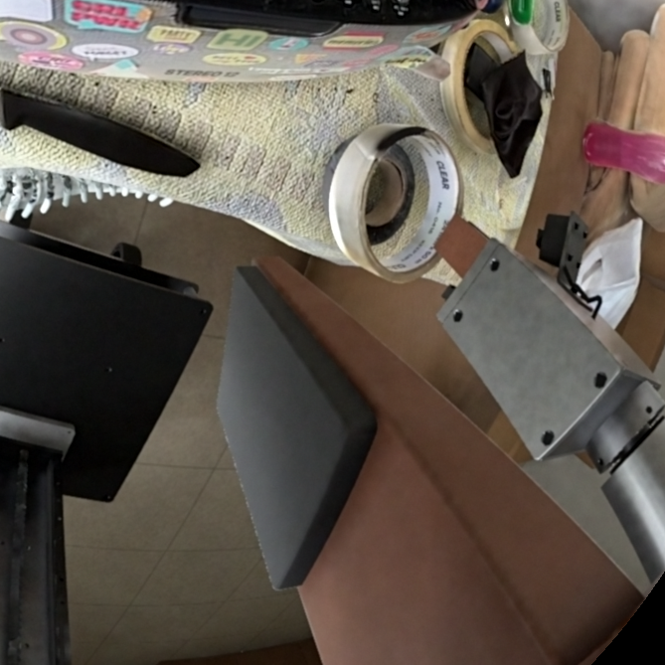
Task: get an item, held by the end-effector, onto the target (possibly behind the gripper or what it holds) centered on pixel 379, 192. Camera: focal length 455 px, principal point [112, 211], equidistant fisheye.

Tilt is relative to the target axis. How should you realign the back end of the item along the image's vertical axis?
Tilt it down

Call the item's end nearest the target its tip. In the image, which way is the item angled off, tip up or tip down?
Tip down
